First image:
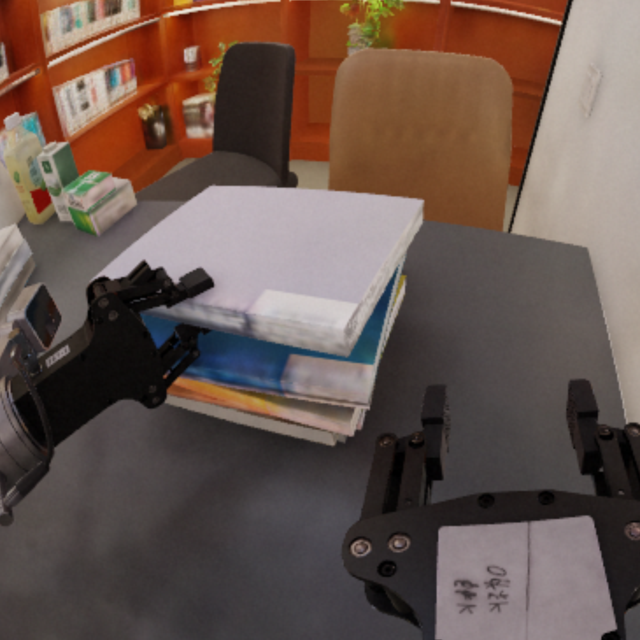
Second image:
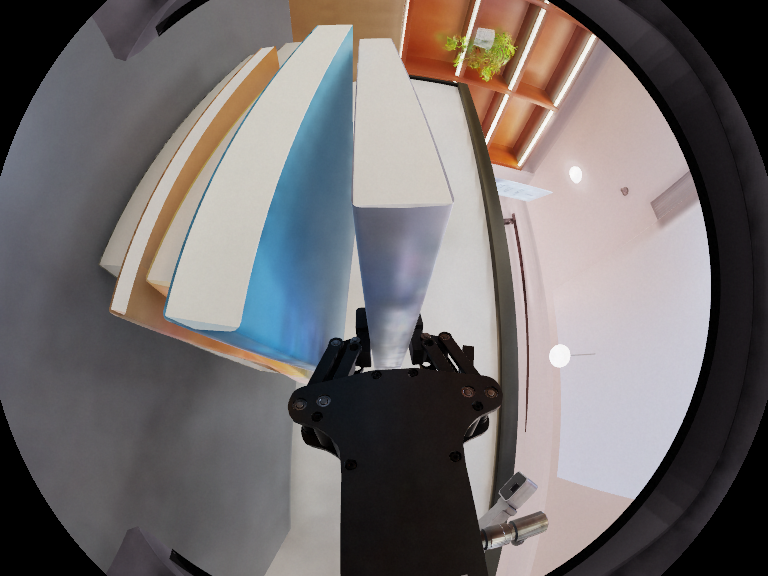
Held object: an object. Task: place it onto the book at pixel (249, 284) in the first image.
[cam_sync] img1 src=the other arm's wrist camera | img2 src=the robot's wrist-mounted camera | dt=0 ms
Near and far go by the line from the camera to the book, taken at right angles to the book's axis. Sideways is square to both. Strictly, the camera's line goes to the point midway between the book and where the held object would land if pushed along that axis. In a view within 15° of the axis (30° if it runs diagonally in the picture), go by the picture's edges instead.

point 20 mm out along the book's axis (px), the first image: (244, 264)
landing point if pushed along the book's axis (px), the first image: (261, 273)
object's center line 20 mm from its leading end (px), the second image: (395, 230)
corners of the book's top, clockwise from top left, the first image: (186, 219), (407, 236), (367, 393), (93, 346)
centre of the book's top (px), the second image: (339, 243)
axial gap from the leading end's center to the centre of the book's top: 17.5 mm
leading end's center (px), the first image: (257, 256)
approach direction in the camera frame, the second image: [-1.00, -0.08, -0.05]
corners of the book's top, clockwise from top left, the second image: (353, 23), (355, 230), (340, 376), (238, 332)
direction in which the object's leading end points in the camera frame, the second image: [-1.00, 0.05, -0.03]
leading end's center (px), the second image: (366, 232)

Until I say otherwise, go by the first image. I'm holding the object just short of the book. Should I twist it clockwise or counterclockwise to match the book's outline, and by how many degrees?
Counterclockwise, 7.2 degrees.

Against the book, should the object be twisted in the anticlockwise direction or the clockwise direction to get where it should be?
anticlockwise
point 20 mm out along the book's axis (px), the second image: (369, 245)

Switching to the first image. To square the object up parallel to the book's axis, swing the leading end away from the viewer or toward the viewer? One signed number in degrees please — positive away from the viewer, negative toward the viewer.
7.2
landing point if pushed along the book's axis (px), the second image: (342, 230)

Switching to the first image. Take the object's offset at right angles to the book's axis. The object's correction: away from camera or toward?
Toward the camera.
